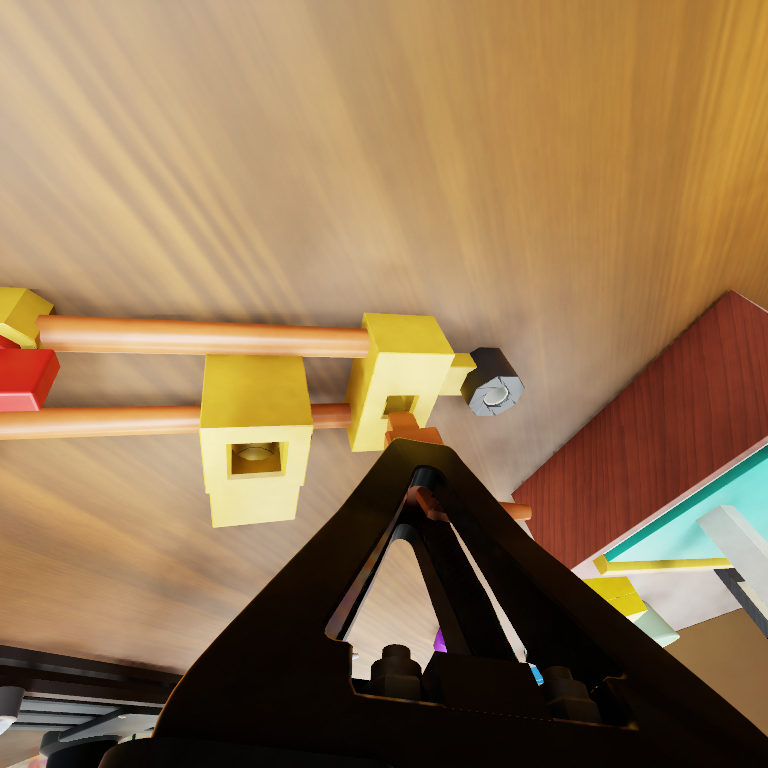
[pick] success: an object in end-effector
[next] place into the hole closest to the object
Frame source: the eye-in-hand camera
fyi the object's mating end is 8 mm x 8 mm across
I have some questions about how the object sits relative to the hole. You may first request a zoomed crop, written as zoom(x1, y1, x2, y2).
zoom(340, 370, 440, 470)
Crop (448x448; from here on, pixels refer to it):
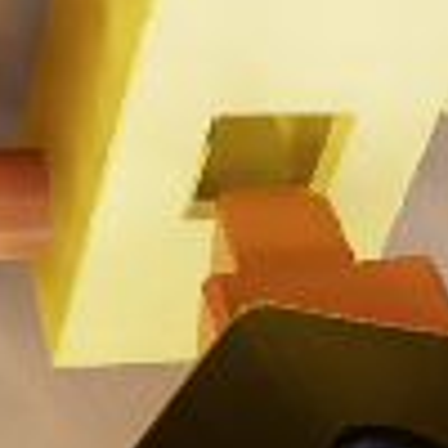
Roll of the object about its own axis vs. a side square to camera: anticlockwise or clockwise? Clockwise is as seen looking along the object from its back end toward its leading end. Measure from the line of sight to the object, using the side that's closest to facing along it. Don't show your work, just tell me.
Clockwise
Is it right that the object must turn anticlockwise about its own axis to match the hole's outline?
No
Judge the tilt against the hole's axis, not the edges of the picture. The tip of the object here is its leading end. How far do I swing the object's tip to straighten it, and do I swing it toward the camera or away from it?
9.1°, toward the camera
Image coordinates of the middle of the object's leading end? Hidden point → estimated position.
[257, 217]
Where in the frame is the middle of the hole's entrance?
[267, 167]
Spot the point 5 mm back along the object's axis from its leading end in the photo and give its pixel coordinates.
[275, 264]
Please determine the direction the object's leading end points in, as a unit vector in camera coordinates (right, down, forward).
[-0.21, -0.56, 0.80]
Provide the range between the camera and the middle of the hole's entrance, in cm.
13.4 cm
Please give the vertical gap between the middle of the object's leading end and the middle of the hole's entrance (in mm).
4
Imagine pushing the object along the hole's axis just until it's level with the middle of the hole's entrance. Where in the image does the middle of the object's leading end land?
[242, 175]
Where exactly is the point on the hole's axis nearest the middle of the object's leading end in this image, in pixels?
[283, 209]
